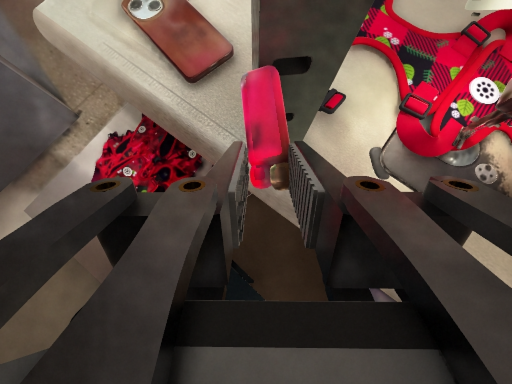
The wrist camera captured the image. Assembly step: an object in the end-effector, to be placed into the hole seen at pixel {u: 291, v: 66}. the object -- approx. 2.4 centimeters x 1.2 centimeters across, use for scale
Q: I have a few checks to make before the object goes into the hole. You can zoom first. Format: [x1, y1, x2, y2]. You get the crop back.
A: [180, 20, 380, 220]
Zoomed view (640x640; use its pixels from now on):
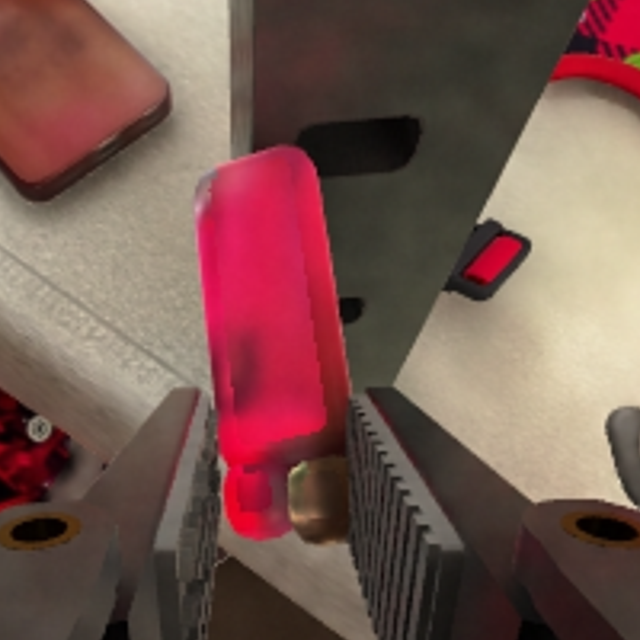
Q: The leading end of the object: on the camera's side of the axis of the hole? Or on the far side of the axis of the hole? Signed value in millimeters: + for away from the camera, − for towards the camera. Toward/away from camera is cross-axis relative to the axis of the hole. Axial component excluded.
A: -7.5
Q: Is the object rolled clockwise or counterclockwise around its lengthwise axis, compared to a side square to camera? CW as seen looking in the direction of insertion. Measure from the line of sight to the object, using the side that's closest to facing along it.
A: counterclockwise
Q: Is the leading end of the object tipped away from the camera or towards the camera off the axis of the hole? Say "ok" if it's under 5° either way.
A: ok
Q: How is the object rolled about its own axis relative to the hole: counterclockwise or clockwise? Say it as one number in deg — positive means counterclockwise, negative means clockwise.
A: 16
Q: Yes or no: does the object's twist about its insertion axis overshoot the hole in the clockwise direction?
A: No
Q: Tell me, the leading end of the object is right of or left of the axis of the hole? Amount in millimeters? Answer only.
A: left, 20.3 mm
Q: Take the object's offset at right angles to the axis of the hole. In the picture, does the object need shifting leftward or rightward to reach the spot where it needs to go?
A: It needs shifting rightward.
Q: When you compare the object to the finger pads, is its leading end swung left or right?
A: left
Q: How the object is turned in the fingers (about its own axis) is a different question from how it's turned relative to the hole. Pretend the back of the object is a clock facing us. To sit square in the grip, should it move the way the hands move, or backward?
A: It should move the way the hands move, 14°.
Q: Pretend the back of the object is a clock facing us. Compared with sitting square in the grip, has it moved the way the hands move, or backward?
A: It has moved backward, 14°.
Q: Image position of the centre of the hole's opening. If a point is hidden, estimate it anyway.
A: (355, 149)
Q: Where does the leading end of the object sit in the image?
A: (252, 170)
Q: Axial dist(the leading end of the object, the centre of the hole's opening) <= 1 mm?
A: no
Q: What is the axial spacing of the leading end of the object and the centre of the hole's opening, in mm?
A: 5.5 mm
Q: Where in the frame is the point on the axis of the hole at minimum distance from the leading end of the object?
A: (359, 172)
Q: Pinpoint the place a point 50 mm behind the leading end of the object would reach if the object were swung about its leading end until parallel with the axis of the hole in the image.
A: (285, 409)
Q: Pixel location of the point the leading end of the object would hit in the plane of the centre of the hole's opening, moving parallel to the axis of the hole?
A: (249, 147)
